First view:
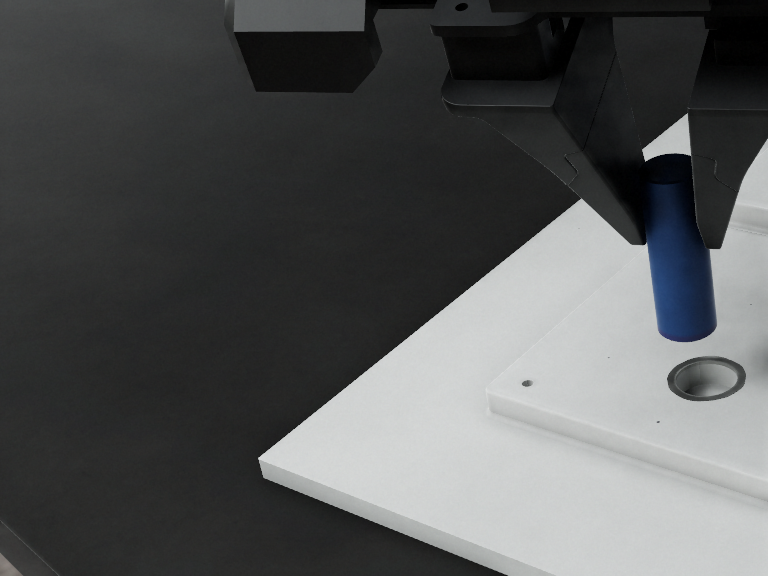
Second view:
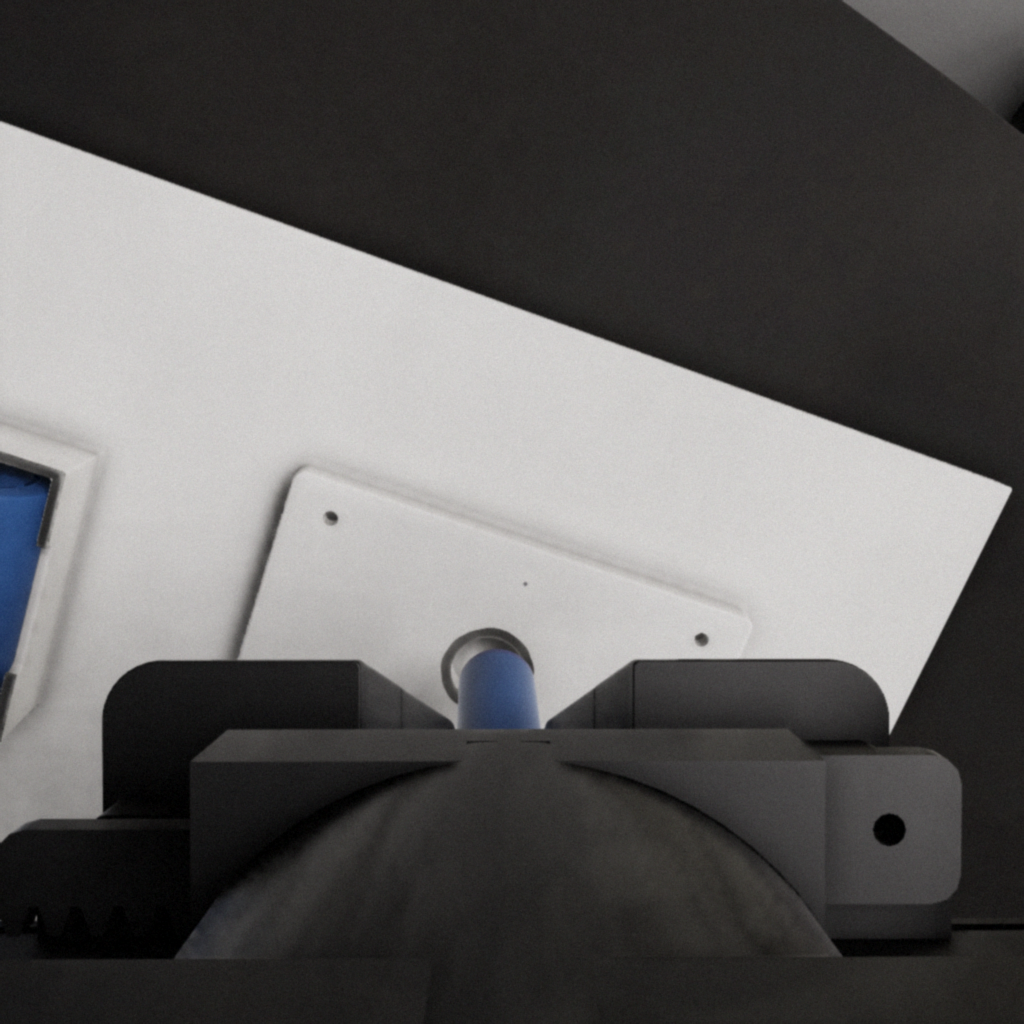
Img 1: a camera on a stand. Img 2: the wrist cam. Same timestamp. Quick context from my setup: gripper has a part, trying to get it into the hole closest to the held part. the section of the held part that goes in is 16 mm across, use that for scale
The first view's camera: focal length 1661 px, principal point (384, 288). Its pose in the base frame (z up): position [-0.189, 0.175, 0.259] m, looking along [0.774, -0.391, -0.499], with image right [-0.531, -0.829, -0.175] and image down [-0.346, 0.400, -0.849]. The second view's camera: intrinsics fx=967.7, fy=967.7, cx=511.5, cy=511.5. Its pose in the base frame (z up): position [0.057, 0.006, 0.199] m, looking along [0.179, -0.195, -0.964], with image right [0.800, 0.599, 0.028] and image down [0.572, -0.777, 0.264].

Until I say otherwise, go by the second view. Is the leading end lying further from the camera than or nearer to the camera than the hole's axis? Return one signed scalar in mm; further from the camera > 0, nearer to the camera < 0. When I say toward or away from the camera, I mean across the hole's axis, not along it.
-7.4
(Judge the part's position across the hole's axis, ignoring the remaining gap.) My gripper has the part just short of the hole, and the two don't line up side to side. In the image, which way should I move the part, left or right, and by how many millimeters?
Left, 2.1 mm
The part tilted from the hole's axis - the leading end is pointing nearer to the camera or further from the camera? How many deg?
Further, 1°
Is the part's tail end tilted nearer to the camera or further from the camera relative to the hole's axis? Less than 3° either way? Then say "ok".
ok
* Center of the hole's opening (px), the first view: (706, 378)
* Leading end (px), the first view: (687, 326)
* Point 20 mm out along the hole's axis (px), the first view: (700, 318)
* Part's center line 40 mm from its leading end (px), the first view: (674, 198)
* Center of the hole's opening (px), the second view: (487, 671)
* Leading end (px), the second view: (496, 683)
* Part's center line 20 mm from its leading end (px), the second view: (497, 726)
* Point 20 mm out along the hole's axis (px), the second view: (487, 710)
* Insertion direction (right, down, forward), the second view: [-0.03, -0.26, 0.96]
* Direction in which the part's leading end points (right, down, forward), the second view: [-0.03, -0.24, 0.97]
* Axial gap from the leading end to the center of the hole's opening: 22.1 mm
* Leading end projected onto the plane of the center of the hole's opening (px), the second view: (495, 642)
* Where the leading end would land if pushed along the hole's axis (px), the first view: (694, 393)
